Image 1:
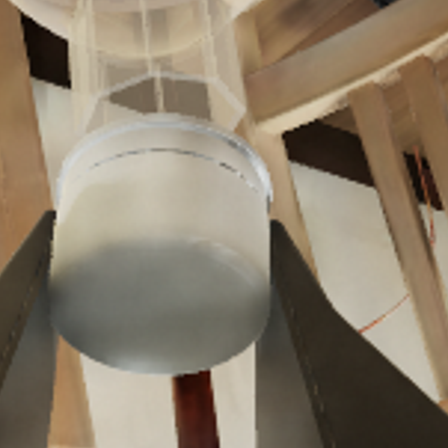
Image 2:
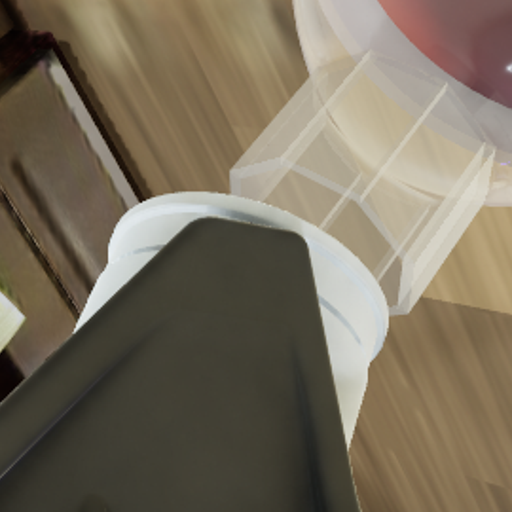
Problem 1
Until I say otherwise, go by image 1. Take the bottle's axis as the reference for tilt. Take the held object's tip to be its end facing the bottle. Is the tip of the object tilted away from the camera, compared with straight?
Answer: Yes
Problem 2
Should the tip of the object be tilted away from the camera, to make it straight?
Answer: No
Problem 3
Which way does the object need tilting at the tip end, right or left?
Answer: Left
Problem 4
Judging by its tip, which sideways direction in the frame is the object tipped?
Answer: Right
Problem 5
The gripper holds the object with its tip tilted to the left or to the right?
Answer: The tip is tilted to the right.
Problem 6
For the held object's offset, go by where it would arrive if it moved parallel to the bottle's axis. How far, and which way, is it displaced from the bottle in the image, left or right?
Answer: 1 mm left
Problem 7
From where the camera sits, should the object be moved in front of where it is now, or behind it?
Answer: in front
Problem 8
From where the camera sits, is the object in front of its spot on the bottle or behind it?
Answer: behind
